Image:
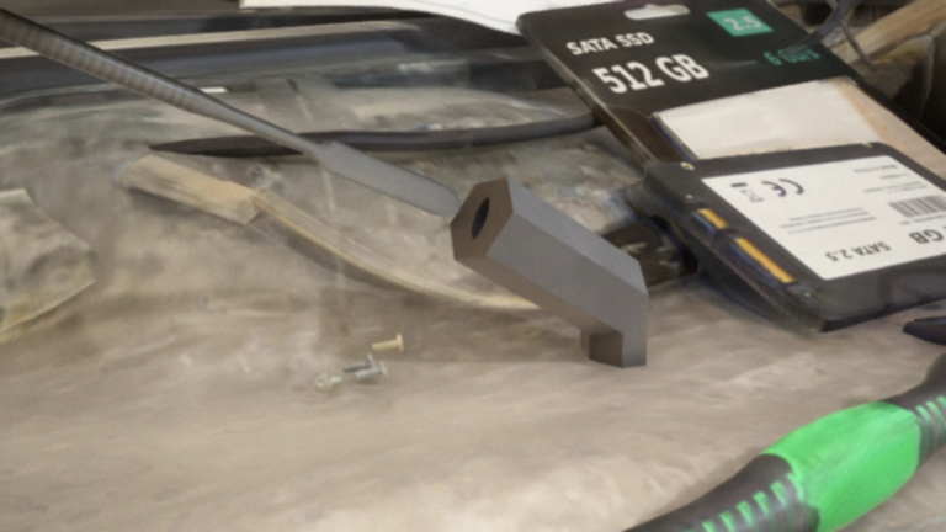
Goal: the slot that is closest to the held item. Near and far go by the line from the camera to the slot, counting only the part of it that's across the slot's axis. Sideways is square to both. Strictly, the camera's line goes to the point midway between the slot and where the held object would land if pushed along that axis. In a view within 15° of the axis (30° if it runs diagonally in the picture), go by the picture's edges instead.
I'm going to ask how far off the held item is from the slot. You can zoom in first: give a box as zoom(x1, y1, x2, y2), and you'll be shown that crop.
zoom(310, 110, 530, 330)
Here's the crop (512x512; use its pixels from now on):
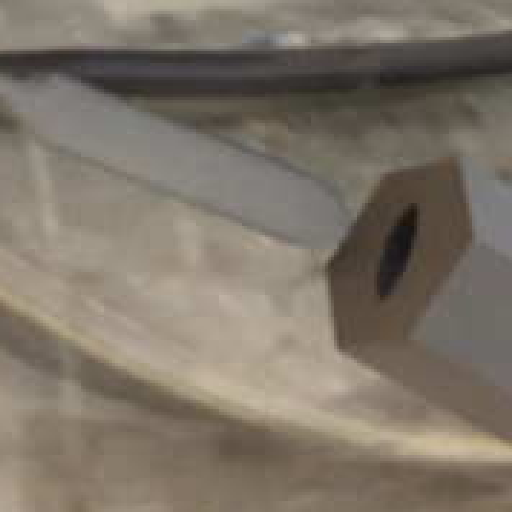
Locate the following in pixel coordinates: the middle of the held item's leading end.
[348, 227]
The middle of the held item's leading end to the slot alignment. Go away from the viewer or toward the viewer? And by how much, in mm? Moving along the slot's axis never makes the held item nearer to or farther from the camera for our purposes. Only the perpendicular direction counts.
5 mm toward
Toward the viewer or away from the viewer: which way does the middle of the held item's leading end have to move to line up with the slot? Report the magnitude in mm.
5 mm toward
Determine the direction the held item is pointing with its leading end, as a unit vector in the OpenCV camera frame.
[0.79, 0.29, 0.54]
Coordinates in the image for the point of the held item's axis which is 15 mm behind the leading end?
[197, 166]
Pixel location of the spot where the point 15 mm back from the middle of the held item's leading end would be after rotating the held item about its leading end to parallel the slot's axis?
[210, 145]
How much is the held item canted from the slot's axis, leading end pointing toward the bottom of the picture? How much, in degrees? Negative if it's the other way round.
-8
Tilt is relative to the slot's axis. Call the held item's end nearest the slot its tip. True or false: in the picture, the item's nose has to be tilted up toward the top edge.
False
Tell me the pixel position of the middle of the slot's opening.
[397, 252]
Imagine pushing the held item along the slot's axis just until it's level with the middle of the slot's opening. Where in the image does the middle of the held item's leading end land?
[368, 239]
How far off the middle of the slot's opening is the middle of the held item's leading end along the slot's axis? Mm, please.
2 mm
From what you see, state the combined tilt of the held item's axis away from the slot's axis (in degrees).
8
